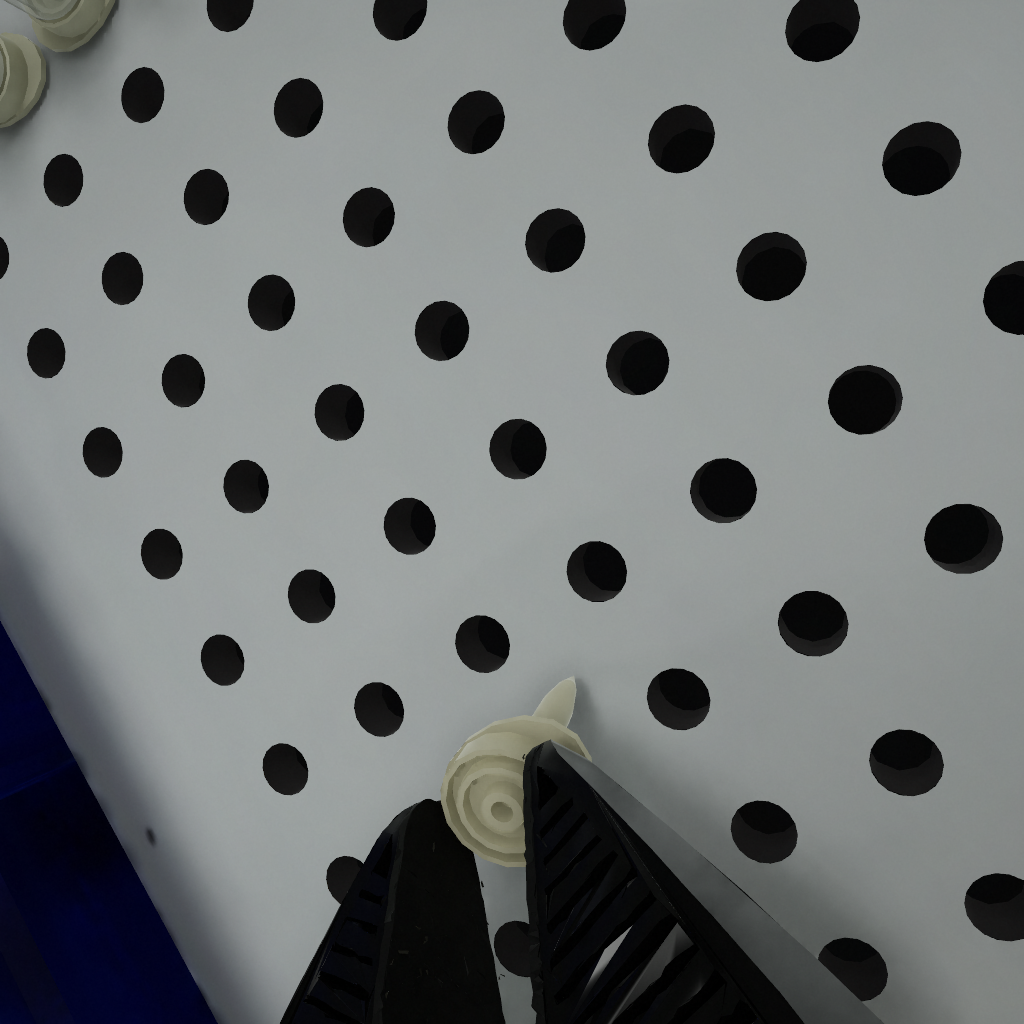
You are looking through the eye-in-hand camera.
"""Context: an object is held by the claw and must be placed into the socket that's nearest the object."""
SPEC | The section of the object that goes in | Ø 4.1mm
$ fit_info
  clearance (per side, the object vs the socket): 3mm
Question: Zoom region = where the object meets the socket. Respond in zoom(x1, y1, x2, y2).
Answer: zoom(370, 450, 830, 910)
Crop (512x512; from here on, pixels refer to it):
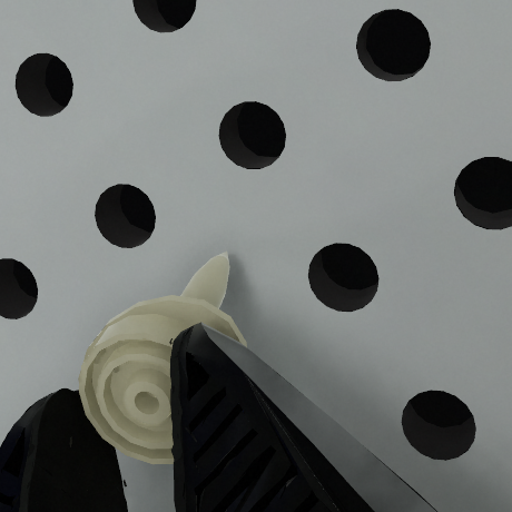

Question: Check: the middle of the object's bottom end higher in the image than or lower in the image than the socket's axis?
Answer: lower

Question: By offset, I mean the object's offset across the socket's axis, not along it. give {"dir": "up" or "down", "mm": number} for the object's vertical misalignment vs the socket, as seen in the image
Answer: {"dir": "down", "mm": 17}

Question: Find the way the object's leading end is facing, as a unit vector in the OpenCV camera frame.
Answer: [0.30, -0.27, 0.92]

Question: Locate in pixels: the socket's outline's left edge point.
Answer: [218, 133]

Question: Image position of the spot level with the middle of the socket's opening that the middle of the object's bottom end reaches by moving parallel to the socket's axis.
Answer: [232, 246]

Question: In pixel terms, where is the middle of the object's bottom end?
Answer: [227, 250]

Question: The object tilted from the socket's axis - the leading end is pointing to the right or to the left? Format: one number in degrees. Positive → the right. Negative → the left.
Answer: -1

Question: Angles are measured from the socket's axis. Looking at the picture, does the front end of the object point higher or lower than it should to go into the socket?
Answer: higher

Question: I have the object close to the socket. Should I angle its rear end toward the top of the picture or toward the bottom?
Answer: Top

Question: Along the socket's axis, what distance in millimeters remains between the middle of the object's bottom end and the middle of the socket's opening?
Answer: 3 mm

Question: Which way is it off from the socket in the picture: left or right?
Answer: Left

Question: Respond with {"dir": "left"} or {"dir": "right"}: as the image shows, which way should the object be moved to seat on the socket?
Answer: {"dir": "right"}

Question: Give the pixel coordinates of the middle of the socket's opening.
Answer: [251, 135]
